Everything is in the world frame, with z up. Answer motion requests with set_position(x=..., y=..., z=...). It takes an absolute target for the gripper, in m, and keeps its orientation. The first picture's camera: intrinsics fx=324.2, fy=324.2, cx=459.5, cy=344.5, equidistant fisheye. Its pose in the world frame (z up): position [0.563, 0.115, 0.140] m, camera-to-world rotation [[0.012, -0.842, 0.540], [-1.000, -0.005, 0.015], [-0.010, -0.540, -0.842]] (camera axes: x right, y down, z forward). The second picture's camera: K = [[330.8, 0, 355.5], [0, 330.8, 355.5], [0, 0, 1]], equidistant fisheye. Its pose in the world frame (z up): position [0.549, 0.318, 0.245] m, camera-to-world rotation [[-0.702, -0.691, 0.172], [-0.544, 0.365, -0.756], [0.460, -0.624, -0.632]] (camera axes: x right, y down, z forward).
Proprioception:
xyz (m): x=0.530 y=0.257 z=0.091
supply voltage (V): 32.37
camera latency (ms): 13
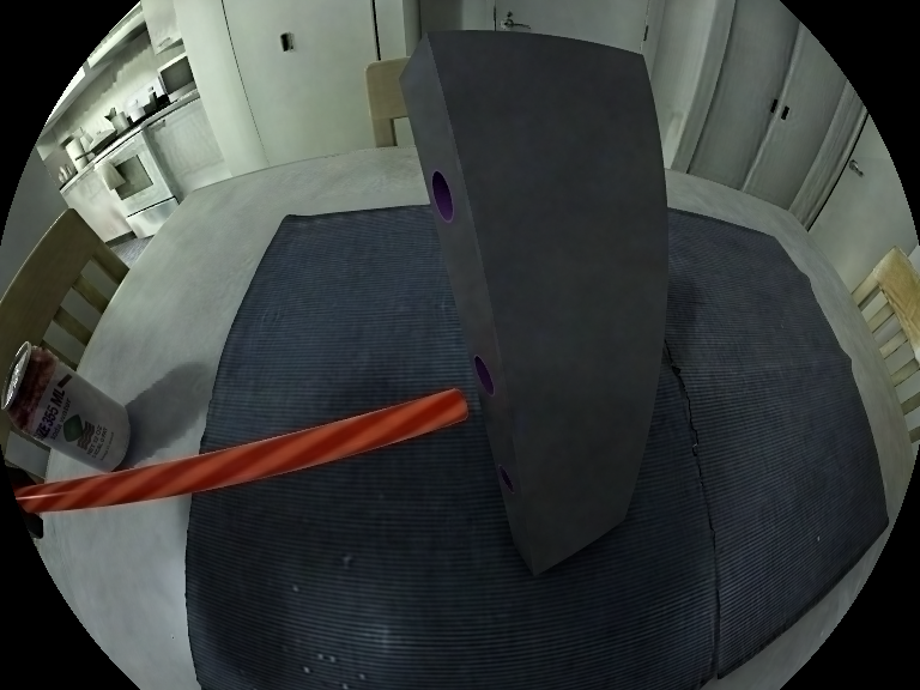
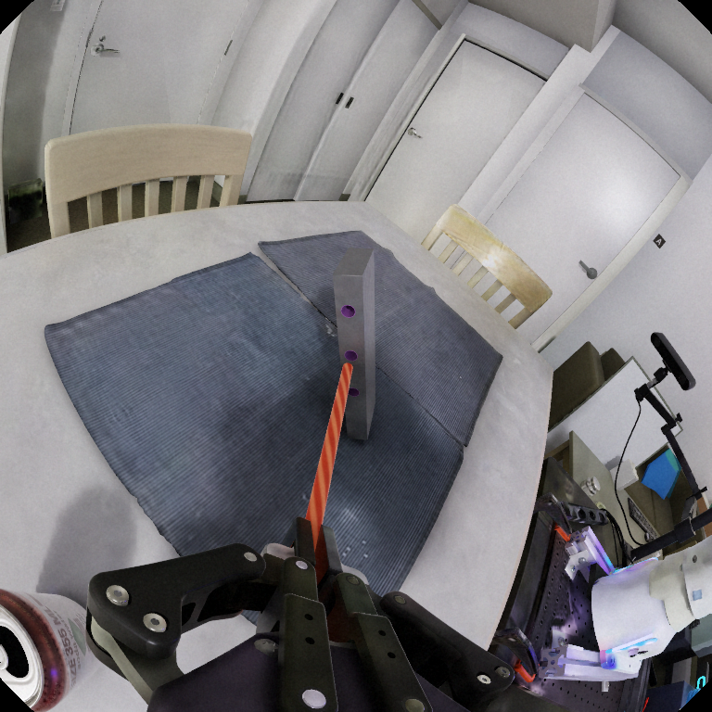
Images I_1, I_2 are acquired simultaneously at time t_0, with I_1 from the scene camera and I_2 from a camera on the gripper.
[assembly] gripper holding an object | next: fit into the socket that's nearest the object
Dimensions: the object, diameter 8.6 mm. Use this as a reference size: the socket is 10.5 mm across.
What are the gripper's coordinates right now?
x=0.530 y=0.257 z=0.091
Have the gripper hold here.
set_position(x=0.530, y=0.257, z=0.091)
